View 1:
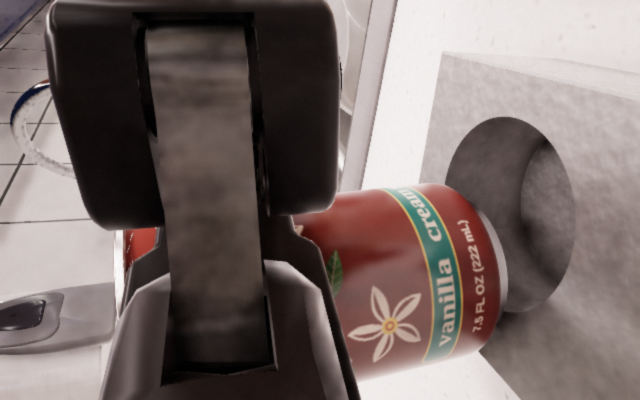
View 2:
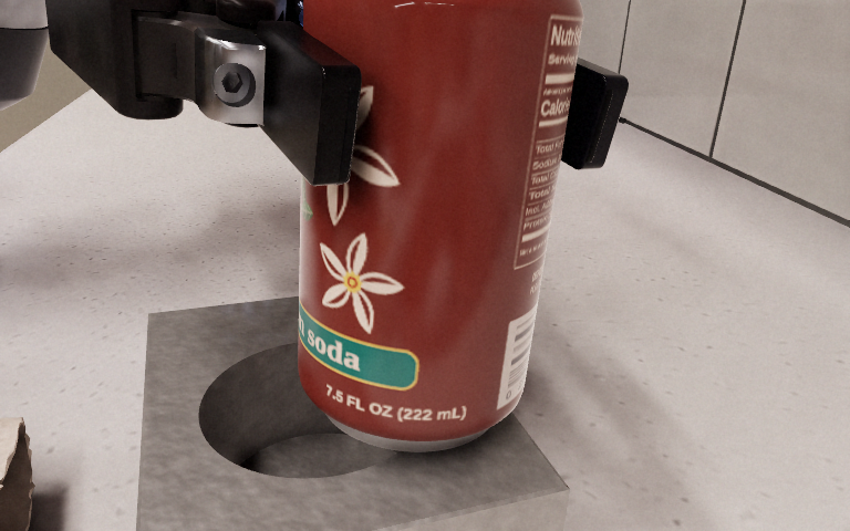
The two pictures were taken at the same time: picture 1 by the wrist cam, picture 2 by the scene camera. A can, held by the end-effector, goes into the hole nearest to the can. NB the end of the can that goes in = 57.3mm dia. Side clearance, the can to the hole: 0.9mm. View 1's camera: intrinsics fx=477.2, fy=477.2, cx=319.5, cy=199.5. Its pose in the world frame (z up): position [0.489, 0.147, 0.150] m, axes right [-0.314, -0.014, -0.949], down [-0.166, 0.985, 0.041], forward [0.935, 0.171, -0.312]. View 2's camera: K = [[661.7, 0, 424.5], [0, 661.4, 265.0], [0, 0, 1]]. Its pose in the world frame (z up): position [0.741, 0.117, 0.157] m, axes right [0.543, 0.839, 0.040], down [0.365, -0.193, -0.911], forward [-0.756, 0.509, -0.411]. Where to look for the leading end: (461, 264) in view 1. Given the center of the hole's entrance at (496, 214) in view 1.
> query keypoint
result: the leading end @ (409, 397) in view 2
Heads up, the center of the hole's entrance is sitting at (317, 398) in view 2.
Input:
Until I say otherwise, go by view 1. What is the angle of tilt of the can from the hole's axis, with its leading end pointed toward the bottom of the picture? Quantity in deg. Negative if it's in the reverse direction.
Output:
-4
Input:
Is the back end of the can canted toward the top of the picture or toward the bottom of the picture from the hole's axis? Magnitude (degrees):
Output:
Down, 4°
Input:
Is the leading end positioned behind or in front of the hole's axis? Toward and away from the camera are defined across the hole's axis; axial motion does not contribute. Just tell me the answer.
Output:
Behind
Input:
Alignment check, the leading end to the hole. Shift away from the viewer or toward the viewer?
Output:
Toward
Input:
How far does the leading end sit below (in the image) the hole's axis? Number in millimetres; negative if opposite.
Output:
+15.1
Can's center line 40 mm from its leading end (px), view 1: (353, 283)
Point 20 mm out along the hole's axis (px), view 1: (439, 217)
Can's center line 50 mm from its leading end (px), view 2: (425, 214)
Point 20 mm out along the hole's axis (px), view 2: (315, 332)
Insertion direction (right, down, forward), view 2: [-0.04, 0.91, 0.41]
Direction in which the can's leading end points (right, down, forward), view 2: [-0.08, 0.93, 0.37]
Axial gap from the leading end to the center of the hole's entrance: 1.7 mm
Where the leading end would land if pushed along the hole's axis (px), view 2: (409, 402)
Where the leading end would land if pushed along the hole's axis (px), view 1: (466, 263)
